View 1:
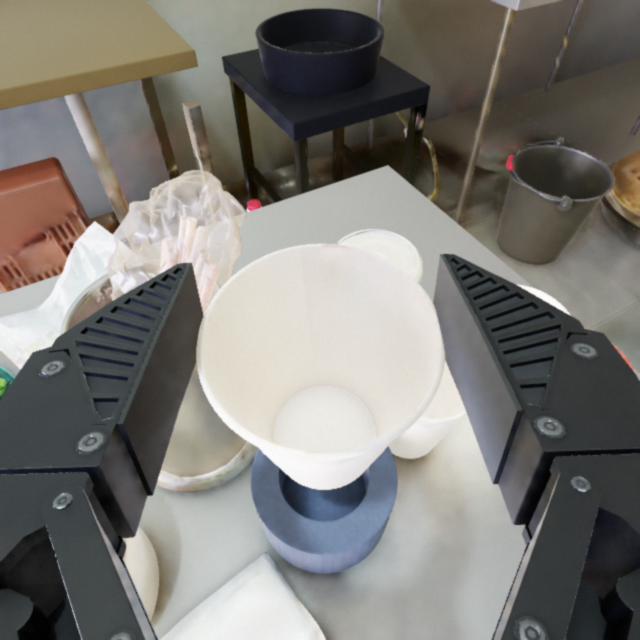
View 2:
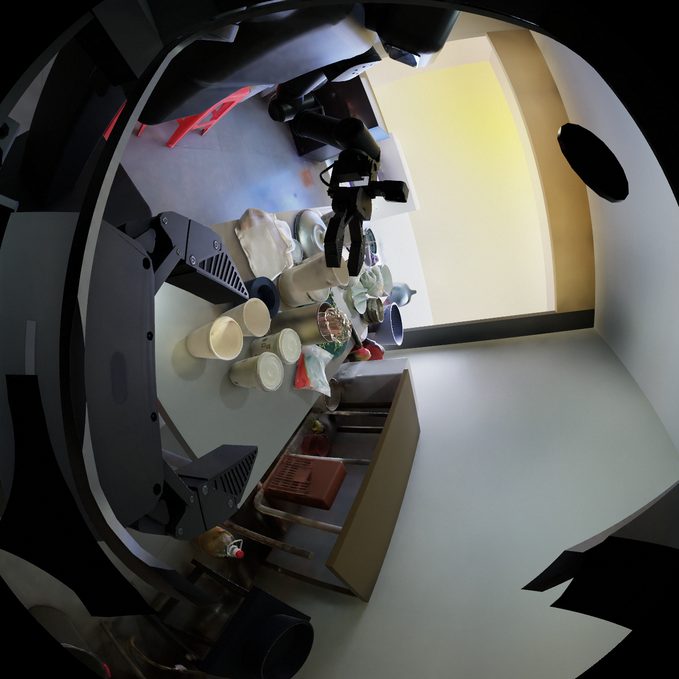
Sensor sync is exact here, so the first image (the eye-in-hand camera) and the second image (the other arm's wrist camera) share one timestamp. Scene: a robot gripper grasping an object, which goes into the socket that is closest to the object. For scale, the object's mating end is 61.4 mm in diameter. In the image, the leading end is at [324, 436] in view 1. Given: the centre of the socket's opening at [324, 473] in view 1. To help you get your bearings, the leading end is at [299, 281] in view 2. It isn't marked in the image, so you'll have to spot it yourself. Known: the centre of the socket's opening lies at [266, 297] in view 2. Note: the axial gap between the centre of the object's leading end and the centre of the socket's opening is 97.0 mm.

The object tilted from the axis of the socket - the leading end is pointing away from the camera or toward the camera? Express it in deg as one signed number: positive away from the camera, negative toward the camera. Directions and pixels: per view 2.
-3
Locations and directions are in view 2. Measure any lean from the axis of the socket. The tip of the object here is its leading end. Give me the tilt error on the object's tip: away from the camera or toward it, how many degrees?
Toward the camera, 3°
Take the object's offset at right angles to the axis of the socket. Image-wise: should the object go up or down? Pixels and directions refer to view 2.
Down
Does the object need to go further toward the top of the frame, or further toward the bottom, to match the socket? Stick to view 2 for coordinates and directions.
Further toward the bottom
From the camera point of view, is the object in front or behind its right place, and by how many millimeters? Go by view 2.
Behind, 5.4 mm
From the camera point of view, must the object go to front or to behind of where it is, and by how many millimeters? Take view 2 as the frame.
To front, 5.4 mm
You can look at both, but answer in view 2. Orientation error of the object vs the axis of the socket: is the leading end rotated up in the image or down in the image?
Down
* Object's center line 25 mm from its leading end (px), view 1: [323, 418]
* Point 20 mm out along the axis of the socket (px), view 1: [323, 462]
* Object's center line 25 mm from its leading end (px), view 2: [309, 277]
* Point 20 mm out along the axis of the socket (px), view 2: [272, 296]
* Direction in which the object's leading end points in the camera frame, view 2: [-0.88, 0.21, 0.43]
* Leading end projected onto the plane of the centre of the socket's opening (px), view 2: [266, 290]
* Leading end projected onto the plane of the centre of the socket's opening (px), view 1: [324, 498]
